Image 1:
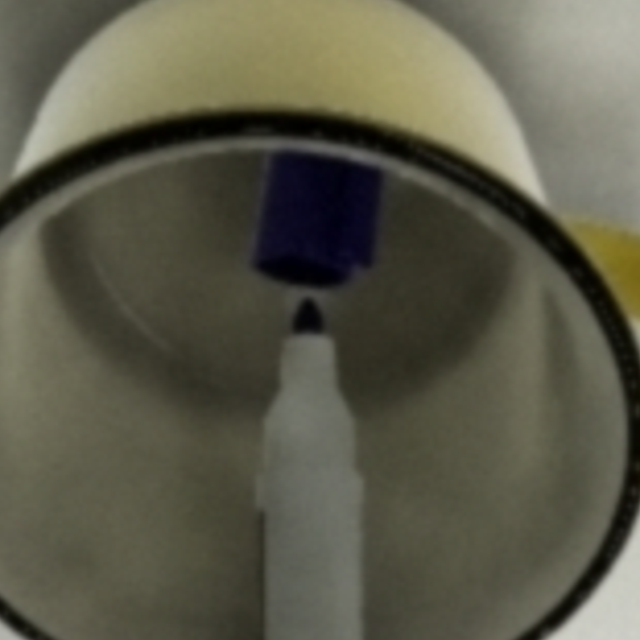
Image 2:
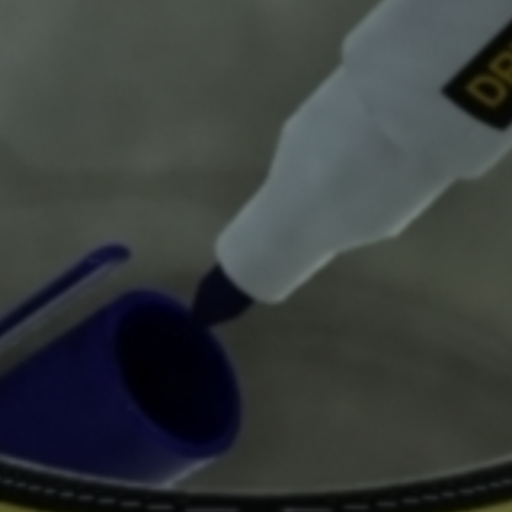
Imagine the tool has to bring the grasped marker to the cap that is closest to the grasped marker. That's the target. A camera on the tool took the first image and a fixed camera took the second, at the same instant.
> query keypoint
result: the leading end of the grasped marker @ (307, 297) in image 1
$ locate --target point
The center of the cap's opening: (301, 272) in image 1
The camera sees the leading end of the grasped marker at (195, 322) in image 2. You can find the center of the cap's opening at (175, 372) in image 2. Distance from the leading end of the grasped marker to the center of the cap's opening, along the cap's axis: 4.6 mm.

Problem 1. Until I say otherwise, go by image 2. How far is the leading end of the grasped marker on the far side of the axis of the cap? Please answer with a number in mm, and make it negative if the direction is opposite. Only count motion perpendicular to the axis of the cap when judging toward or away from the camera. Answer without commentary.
-0.3
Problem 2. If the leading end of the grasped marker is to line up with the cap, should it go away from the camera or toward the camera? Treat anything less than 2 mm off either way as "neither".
neither
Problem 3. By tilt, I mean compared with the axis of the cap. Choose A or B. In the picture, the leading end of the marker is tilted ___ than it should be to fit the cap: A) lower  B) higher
A
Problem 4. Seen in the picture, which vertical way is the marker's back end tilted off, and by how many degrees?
Up, 10°
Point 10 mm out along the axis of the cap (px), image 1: (292, 333)
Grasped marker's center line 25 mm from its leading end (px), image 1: (309, 455)
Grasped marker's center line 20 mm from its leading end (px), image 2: (348, 171)
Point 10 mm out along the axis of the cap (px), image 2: (260, 319)
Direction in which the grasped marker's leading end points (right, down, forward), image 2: [-0.67, 0.61, 0.42]
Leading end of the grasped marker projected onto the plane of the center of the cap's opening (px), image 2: (156, 346)
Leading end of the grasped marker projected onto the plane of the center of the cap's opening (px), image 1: (311, 268)
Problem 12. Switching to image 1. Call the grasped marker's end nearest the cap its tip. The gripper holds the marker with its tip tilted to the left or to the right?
The tip is tilted to the left.
